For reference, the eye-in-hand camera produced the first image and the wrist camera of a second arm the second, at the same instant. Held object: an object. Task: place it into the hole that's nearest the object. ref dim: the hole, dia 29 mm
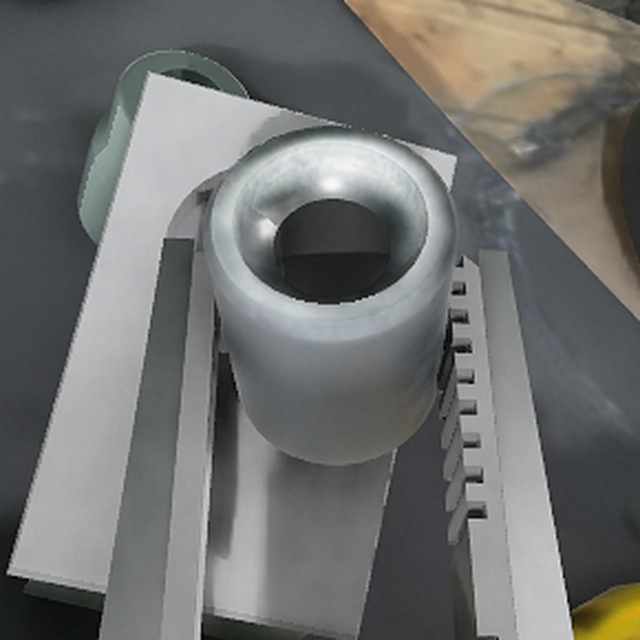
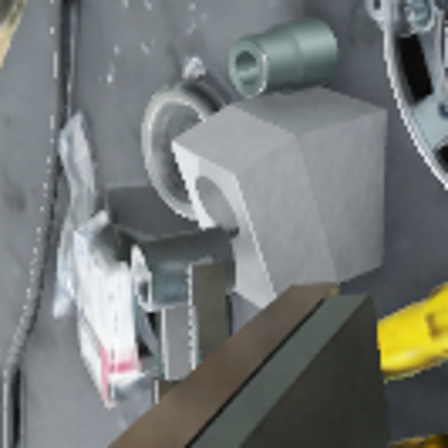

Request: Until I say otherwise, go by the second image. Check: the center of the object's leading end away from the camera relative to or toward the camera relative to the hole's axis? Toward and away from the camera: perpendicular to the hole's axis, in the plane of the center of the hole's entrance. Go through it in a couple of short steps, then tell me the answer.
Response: The second image: leading end at [224, 259], hole at [216, 206]
The first image: leading end at [338, 369], hole at [266, 261]
Let g be the gap along the axis, d the offset away from the second image's camera, and s the offset downward in the second image
s ≈ 18.8 mm
In the second image it looks 8.3 mm out along the axis: 0.94 g + 0.34 d - 0.01 s = 8.3
In the first image it looks 13.8 mm across the axis (right is positive): -0.76 d + 0.65 s = 13.8
Solving: g = 9.8 mm, d = -2.1 mm
Answer: Toward
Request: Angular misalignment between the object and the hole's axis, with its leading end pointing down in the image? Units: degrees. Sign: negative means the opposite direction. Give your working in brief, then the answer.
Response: Leading end at [224, 259]
30 mm back along its center line: [152, 274]
If it were straight, that would be at [163, 302]
The difference has a component of 29.1 px up in the image
At about 2.6 px/mm, that's 29.1 / 2.6 = 11.2 mm
Its tail end leans asin(11.2 / 30) = 22° that way, so its leading end points down in the image
Answer: 22
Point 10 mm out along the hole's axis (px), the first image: [272, 244]
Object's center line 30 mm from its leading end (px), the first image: [332, 244]
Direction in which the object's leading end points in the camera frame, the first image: [-0.03, 0.50, 0.86]
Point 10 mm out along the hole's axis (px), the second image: [196, 220]
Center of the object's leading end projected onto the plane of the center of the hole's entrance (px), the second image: [243, 245]
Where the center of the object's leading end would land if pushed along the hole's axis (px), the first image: [328, 378]
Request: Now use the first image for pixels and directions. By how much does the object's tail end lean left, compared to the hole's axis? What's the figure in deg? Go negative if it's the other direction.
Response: 9
